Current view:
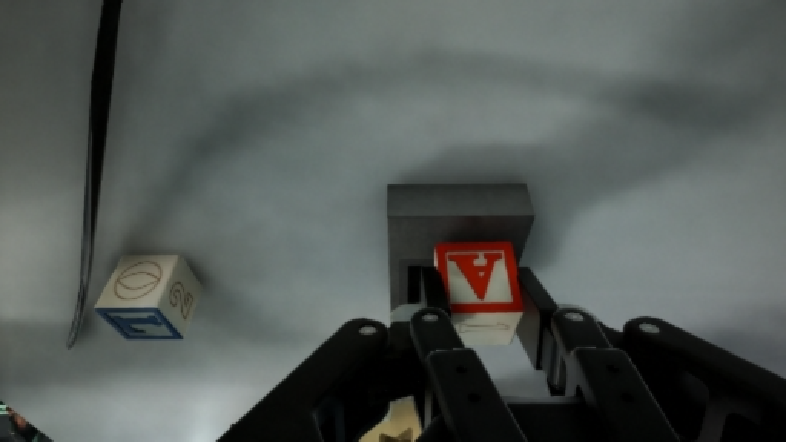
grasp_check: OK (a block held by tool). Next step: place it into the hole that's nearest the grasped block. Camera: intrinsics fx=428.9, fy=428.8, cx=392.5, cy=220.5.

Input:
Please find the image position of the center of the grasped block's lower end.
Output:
[469, 262]
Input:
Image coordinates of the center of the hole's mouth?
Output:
[446, 288]
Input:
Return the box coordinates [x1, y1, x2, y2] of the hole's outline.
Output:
[407, 264, 491, 308]
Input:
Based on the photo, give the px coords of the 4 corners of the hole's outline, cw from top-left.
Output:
[408, 265], [491, 264], [479, 308], [407, 308]
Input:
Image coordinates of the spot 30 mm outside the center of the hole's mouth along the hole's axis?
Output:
[451, 349]
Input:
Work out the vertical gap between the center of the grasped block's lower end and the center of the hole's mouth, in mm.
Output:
1.6
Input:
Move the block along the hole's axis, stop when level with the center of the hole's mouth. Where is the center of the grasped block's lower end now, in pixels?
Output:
[469, 259]
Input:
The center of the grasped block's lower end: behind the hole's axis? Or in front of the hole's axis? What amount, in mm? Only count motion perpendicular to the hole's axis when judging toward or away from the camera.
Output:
20.1 mm in front
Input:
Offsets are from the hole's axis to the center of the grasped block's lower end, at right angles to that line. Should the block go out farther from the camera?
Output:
Yes
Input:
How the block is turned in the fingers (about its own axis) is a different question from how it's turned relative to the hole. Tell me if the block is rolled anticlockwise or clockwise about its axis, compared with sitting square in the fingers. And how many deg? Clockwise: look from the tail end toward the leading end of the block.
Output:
2° anticlockwise
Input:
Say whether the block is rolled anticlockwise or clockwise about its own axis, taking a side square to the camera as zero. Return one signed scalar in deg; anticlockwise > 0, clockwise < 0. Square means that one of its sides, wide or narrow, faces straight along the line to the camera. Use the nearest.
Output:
-9
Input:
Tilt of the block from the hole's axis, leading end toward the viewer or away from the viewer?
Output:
toward
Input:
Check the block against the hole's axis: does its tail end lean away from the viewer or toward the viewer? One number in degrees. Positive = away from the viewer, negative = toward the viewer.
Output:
5
